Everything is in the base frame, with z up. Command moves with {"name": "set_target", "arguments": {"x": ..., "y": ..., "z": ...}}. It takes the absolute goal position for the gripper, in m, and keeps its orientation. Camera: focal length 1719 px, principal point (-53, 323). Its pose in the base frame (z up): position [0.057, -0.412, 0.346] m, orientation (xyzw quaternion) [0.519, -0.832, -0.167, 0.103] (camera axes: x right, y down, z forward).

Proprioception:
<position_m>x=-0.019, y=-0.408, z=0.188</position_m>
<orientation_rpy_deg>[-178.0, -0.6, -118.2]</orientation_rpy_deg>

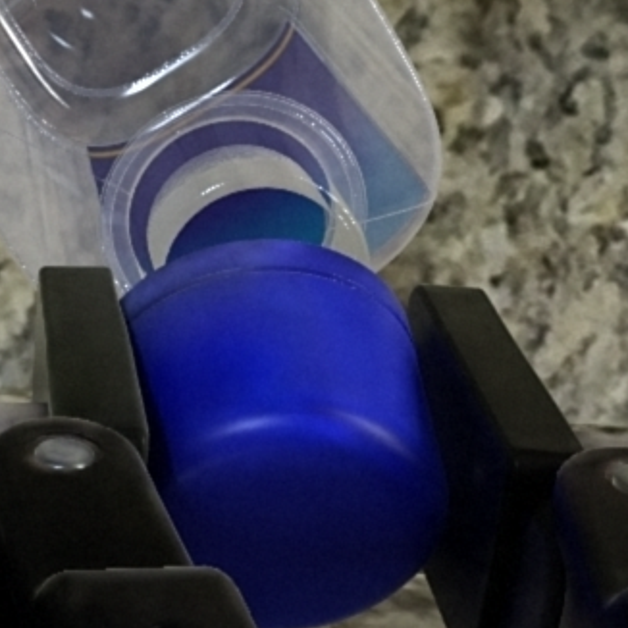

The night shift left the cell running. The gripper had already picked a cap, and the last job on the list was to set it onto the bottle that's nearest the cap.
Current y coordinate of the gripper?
-0.408 m
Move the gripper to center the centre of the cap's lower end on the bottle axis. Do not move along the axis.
{"name": "set_target", "arguments": {"x": -0.024, "y": -0.412, "z": 0.188}}
